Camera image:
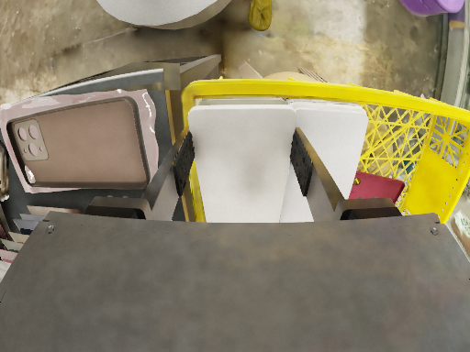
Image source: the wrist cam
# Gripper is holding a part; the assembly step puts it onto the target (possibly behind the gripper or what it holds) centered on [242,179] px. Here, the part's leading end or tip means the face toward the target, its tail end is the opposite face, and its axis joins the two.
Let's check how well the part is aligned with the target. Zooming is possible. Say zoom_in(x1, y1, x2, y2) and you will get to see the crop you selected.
zoom_in(140, 0, 420, 280)
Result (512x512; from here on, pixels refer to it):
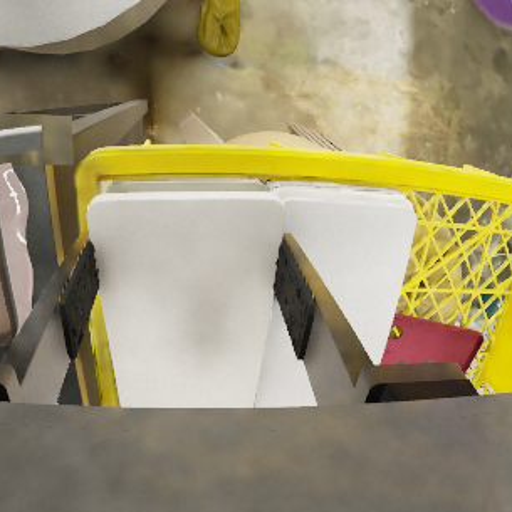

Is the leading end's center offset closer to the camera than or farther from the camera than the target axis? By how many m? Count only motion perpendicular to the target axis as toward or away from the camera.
closer, 0.0016 m

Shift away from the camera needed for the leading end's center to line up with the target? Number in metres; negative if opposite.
+0.0016

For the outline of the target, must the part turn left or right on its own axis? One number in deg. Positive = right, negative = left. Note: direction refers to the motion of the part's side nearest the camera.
+1

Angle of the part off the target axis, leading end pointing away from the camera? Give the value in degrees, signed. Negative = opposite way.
-11

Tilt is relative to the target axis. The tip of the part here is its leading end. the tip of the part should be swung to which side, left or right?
left
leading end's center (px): x=186, y=343
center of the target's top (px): x=186, y=327
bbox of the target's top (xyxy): [102, 181, 269, 430]
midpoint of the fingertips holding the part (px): x=186, y=258
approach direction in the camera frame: [0.00, -0.53, 0.85]
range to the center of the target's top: 21.7 cm
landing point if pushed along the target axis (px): x=185, y=325
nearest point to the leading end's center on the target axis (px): x=187, y=346
